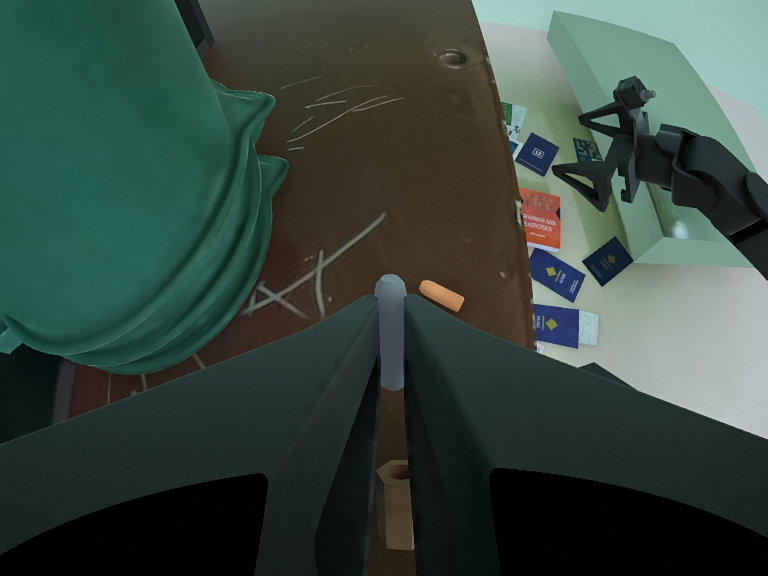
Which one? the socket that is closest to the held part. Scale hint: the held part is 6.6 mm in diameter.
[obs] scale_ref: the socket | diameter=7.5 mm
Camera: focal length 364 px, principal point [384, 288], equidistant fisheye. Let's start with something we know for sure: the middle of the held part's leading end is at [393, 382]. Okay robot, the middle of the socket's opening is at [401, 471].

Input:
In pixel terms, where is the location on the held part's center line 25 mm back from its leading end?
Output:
[390, 291]
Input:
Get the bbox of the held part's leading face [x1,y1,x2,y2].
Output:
[379, 373, 407, 392]
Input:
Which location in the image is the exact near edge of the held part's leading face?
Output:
[393, 392]
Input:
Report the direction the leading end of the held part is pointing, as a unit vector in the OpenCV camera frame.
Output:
[0.04, 0.88, 0.47]
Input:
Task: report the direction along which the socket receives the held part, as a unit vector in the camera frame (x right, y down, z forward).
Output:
[0.03, 1.00, 0.08]
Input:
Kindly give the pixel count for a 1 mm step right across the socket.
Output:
3.8
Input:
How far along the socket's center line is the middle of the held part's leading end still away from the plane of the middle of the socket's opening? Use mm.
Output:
26 mm
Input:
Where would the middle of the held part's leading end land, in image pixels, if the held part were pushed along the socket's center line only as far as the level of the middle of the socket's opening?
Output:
[395, 472]
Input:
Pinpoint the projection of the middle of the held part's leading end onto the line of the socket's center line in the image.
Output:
[399, 382]
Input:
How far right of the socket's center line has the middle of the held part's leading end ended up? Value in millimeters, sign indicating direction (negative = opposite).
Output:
-2
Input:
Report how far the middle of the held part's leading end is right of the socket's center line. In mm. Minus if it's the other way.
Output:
-2
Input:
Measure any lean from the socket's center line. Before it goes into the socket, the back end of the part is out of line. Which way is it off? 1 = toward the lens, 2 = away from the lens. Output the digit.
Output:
1
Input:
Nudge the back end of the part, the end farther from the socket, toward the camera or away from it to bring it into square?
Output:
Away from it
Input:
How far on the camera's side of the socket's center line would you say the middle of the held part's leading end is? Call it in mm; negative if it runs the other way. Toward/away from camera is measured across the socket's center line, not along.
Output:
0
